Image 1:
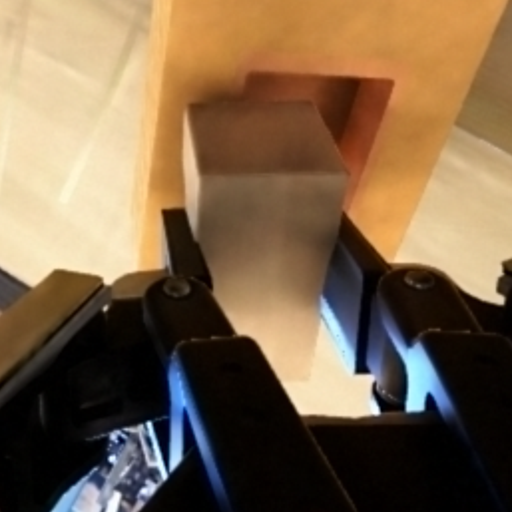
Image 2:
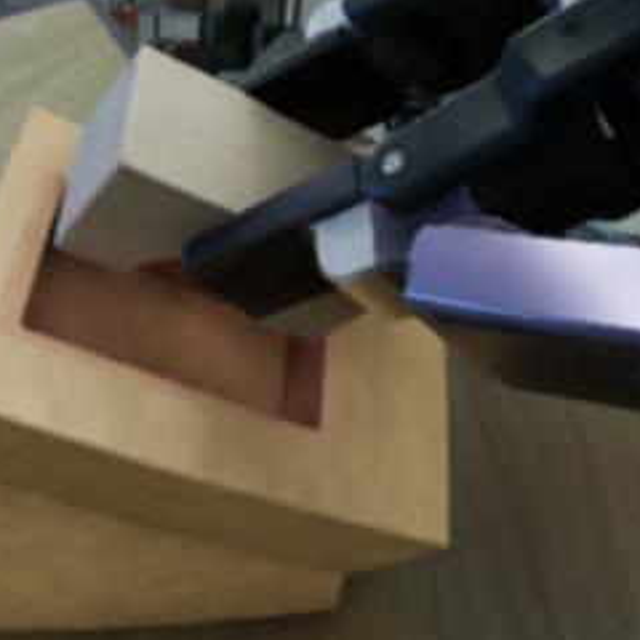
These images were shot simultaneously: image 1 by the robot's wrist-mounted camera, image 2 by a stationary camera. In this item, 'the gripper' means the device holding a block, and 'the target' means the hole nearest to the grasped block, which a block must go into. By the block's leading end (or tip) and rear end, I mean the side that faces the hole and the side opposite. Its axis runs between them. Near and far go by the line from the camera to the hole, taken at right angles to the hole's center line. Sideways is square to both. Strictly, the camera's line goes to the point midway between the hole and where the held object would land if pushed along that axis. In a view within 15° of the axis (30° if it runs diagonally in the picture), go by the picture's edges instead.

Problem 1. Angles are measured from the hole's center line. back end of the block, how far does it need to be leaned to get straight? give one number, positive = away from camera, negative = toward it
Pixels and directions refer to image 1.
+4°
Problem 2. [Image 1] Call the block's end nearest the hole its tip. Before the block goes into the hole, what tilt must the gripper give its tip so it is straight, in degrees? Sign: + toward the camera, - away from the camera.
+4°
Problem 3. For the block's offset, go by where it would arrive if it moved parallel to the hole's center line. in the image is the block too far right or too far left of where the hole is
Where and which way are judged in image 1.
too far left
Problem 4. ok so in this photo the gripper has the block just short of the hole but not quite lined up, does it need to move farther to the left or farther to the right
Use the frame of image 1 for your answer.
farther to the right
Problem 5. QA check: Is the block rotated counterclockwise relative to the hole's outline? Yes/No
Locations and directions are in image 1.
Yes
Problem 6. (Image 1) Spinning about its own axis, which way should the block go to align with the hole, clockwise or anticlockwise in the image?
It should go clockwise.
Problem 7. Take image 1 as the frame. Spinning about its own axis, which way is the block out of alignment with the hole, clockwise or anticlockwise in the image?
It's out anticlockwise.
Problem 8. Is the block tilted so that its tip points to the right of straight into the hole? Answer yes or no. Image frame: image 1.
no
